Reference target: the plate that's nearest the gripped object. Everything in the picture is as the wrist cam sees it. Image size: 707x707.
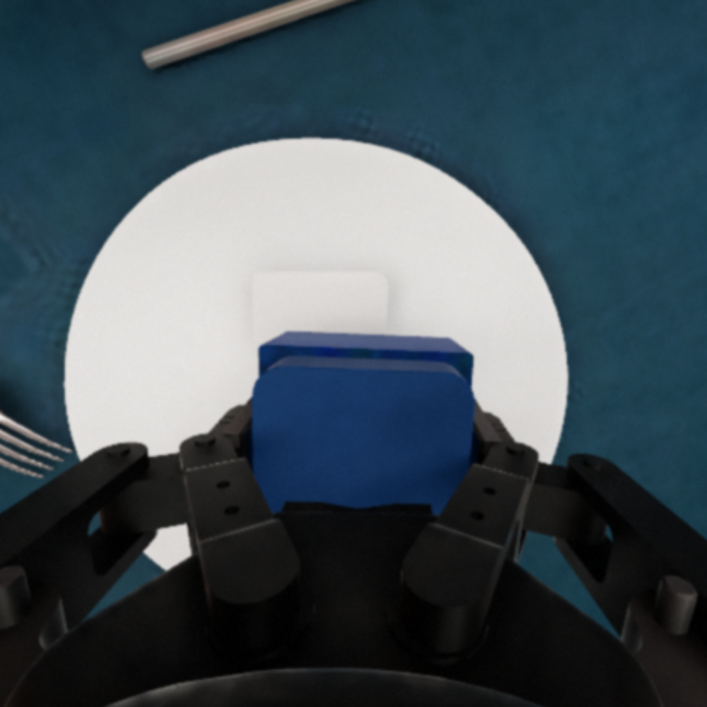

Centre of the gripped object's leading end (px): x=366, y=414
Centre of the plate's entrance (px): x=322, y=404
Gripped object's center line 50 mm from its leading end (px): x=362, y=468
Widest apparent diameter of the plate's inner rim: 487 px
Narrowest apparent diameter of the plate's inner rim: 462 px
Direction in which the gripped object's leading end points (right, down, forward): [-0.03, -0.18, 0.98]
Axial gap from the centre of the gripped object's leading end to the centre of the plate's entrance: 7 mm
